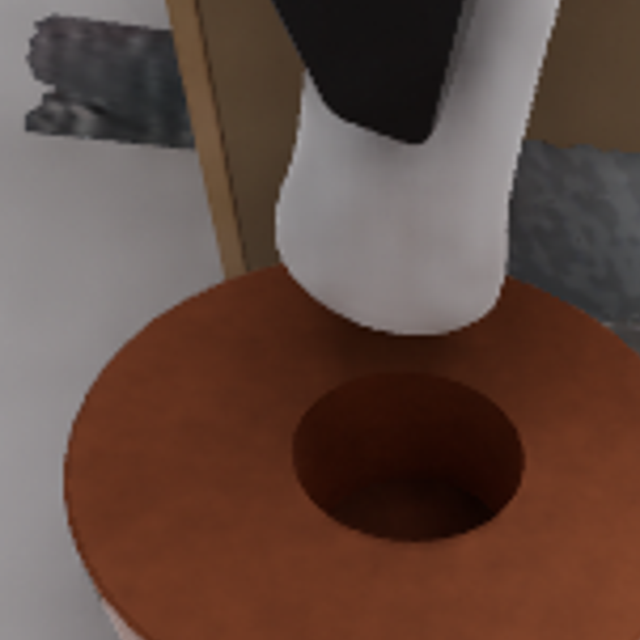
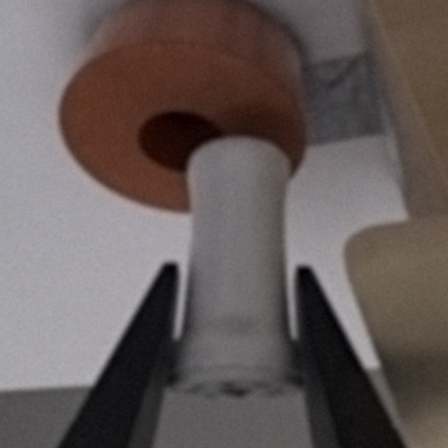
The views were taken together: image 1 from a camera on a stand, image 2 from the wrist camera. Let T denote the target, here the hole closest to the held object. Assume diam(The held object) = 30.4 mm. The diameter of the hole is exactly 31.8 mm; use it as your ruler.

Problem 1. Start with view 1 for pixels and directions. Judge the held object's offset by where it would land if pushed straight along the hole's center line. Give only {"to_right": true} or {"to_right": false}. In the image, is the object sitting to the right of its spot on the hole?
{"to_right": false}
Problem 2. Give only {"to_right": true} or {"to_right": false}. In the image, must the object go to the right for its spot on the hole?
{"to_right": true}
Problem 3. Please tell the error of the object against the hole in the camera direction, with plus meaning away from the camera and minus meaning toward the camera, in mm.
+22.2 mm
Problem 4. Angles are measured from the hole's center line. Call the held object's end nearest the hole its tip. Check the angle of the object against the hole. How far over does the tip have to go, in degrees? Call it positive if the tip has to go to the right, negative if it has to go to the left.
+9°
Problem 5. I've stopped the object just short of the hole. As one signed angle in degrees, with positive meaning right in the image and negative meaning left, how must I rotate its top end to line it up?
-9°
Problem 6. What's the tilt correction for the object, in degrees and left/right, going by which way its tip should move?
9° right
